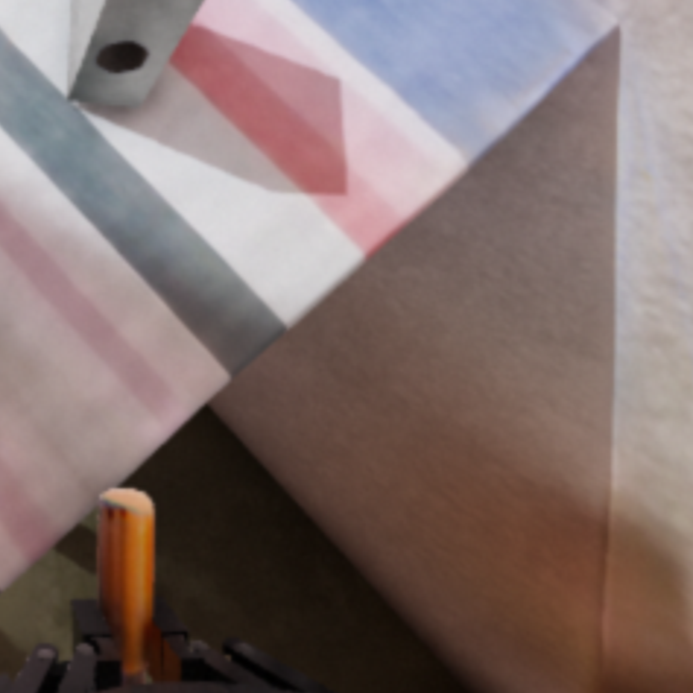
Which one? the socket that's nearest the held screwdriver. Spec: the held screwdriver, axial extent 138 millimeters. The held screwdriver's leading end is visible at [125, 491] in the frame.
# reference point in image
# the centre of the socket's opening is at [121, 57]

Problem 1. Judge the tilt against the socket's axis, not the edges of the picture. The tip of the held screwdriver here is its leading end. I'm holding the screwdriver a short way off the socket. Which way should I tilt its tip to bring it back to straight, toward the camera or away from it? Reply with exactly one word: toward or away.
away
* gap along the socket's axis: 13.54 cm
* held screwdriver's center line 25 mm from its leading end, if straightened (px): [123, 588]
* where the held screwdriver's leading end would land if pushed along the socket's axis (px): [132, 60]
